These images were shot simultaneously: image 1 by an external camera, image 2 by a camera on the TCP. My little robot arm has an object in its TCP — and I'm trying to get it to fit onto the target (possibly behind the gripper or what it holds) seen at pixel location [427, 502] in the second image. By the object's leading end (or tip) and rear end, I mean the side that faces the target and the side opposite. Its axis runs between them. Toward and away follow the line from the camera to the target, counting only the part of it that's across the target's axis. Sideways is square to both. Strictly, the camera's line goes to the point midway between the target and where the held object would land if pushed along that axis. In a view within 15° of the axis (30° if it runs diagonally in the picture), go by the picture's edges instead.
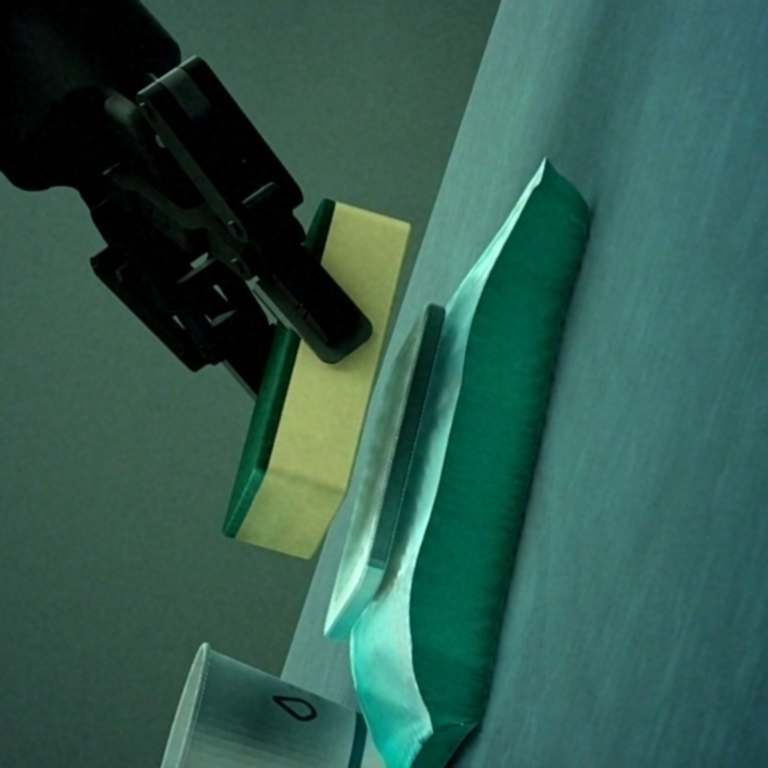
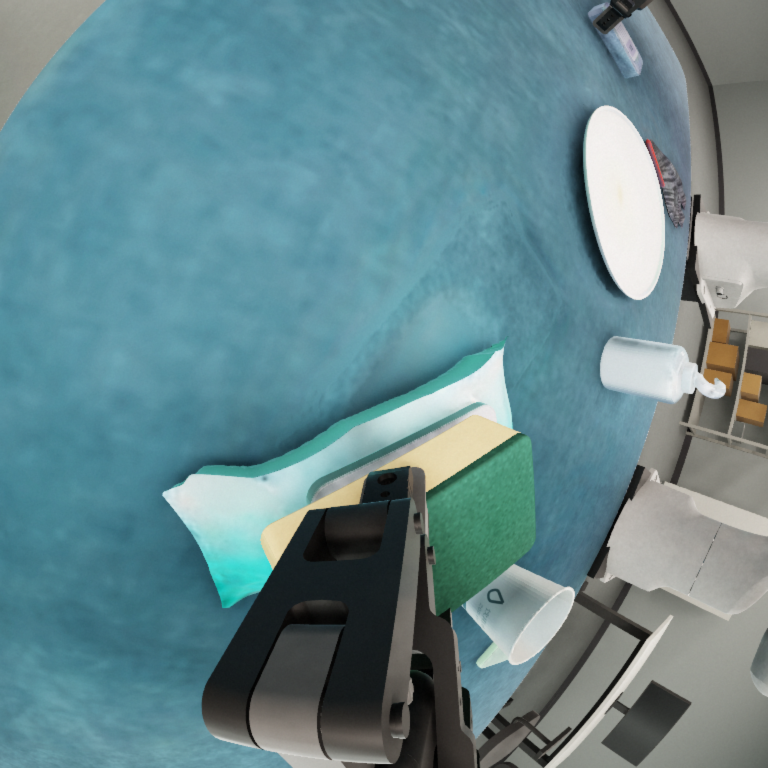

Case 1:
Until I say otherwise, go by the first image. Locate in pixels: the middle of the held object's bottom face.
(361, 392)

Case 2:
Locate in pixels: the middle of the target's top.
(374, 469)

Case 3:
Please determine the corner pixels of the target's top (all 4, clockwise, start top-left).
(430, 293), (361, 581), (319, 642), (386, 369)

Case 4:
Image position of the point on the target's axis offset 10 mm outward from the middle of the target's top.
(345, 461)

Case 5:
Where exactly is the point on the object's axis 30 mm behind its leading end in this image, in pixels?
(276, 367)

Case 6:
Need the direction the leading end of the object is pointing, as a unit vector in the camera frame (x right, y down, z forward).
[0.95, 0.28, 0.11]

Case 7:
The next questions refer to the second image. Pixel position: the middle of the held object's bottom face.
(396, 527)

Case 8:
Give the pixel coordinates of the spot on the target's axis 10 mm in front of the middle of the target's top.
(439, 511)

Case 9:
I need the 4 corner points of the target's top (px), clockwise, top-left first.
(305, 494), (496, 396), (505, 503), (352, 602)

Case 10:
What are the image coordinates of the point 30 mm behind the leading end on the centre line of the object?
(439, 564)

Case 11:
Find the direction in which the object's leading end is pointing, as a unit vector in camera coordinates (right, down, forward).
[-0.50, -0.19, 0.84]

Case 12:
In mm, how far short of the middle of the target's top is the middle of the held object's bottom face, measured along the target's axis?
11 mm

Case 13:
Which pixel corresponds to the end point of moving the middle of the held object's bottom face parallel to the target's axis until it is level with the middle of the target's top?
(383, 515)

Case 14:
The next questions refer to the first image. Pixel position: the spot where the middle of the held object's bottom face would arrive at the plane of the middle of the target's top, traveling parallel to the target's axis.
(393, 401)

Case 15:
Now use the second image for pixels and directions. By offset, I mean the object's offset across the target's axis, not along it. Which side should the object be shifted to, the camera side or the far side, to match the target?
The far side, 16 mm.

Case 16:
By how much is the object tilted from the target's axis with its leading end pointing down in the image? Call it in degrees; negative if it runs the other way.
0

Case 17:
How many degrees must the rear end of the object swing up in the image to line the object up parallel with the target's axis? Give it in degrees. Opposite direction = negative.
0

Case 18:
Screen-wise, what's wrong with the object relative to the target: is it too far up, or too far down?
It's too far down on the screen.

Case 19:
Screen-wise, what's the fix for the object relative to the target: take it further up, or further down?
Take it further up on the screen.

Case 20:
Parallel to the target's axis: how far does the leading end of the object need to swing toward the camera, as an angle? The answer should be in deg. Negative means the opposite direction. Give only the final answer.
0

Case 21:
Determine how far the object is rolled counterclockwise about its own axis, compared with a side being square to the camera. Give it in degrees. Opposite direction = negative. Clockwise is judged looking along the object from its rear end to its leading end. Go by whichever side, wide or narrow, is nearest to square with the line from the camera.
-22

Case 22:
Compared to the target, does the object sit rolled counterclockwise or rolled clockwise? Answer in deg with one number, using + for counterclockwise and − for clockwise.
2

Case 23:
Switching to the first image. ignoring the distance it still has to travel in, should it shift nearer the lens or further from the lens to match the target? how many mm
nearer the lens, 3 mm
